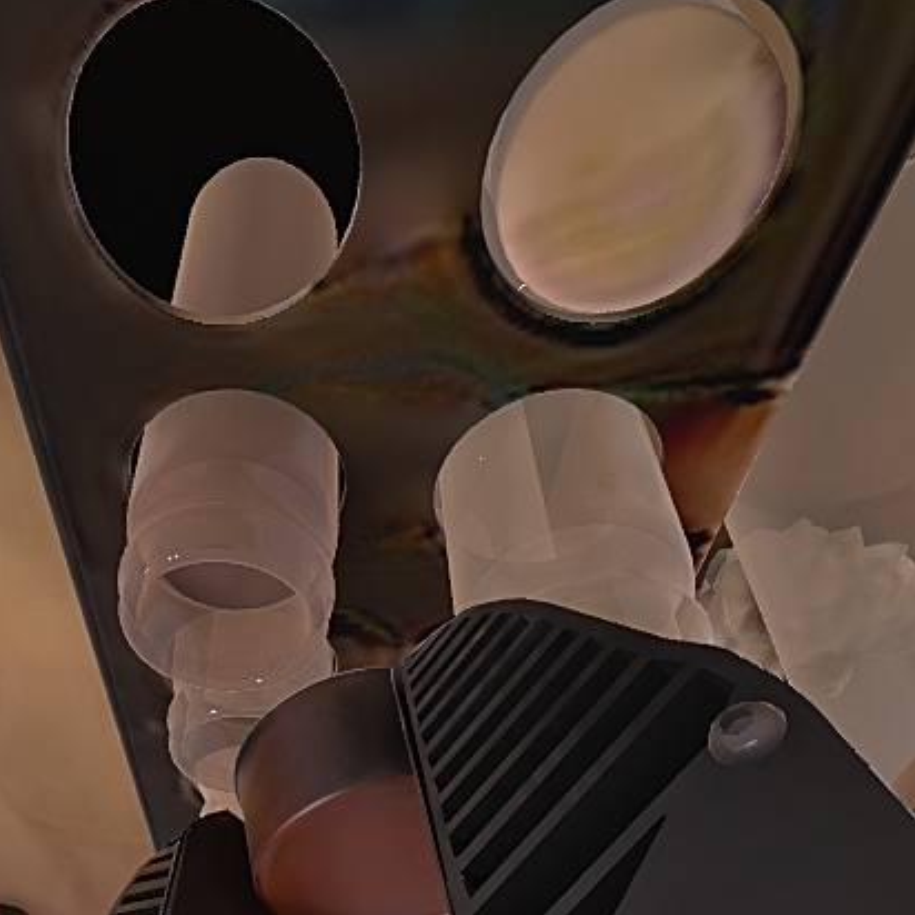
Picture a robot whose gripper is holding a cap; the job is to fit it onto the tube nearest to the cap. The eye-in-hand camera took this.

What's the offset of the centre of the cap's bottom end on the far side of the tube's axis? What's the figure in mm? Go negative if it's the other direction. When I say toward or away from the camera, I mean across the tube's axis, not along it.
5.5
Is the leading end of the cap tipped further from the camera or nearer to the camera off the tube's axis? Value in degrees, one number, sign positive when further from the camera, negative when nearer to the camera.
8
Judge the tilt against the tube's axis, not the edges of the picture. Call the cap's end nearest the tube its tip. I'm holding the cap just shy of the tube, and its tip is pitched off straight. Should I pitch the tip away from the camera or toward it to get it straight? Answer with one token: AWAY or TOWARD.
TOWARD
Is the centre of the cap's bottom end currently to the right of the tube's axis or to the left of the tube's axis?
right
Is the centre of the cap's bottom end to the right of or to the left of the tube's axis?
right
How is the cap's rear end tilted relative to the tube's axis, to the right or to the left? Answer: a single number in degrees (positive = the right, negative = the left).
10
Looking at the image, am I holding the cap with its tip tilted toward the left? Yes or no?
Yes
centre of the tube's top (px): (223, 629)
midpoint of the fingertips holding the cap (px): (367, 785)
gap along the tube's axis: 15.4 mm
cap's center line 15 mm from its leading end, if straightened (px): (365, 877)
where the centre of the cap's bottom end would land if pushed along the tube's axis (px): (359, 663)
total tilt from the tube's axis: 13°
